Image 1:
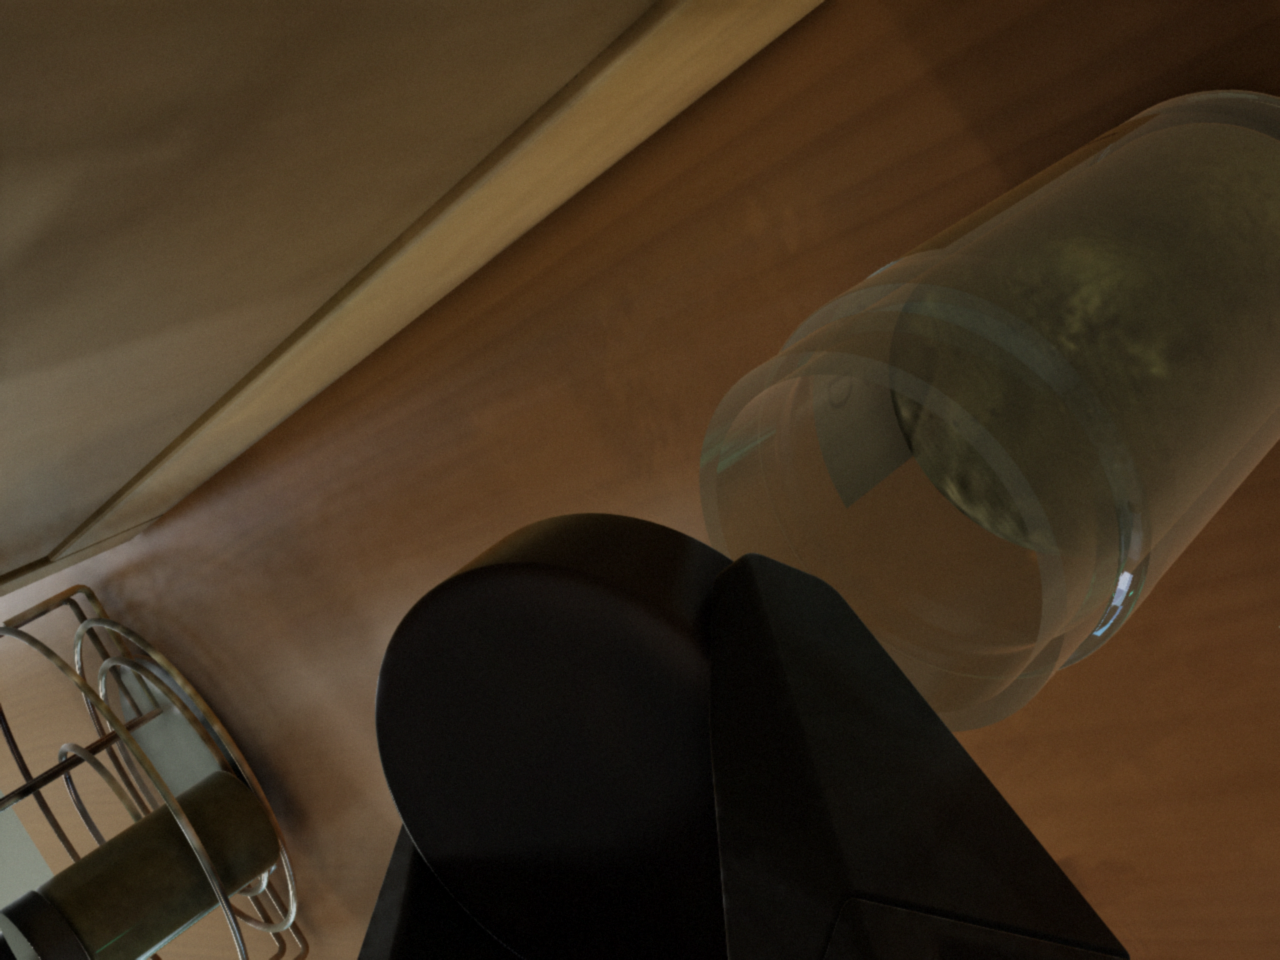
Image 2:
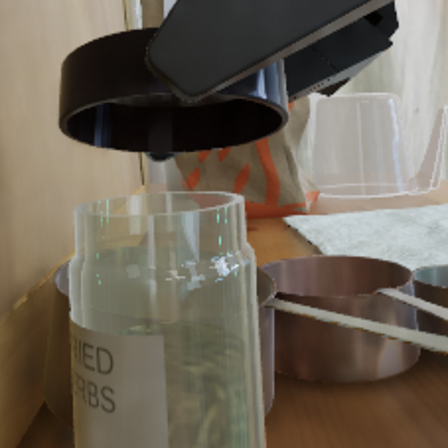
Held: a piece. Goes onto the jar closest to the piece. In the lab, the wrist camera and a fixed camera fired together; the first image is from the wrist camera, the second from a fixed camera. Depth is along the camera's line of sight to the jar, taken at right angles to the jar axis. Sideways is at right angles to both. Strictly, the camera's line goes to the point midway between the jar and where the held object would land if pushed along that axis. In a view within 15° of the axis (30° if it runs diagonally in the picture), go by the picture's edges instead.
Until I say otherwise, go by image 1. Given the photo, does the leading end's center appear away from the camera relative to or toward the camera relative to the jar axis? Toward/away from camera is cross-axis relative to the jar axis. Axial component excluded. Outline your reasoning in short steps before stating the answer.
Image 1: leading end at (638, 729), jar at (865, 550)
Image 2: leading end at (174, 127), jar at (159, 202)
Let g be the gap along the axis, d the offset away from image 1's camera, and s the offset downward in image 1
s ≈ -0.7 mm
In image 1 it looks 26.9 mm out along the axis: 0.71 g + 0.7 d = 26.9
In image 2 it looks 13.9 mm out along the axis: 0.99 g - 0.13 d + 0.03 s = 13.9
Solving: g = 16.9 mm, d = 21.3 mm
Answer: away

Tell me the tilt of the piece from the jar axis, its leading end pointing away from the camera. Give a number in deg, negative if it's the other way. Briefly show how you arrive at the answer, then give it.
If it were straight, the piece would be seen about 58° from end-on
It's seen about 43° from end-on
Its rear end leans 58 - 43 = 15° toward the camera, so its leading end points away from the camera
Answer: 15

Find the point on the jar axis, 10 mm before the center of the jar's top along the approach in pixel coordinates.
(800, 604)

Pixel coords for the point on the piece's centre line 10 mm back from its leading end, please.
(585, 787)

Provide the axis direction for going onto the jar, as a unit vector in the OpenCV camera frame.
[0.65, -0.43, 0.62]

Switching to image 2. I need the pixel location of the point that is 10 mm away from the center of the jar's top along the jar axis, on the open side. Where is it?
(157, 157)

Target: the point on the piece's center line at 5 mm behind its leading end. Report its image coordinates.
(174, 103)

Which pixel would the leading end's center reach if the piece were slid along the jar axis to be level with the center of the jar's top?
(179, 215)

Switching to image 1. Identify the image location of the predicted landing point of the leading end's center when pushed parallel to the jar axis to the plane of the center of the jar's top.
(746, 639)

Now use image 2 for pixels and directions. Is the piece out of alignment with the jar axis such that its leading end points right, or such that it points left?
left

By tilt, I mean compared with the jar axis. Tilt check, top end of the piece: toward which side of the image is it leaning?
Right
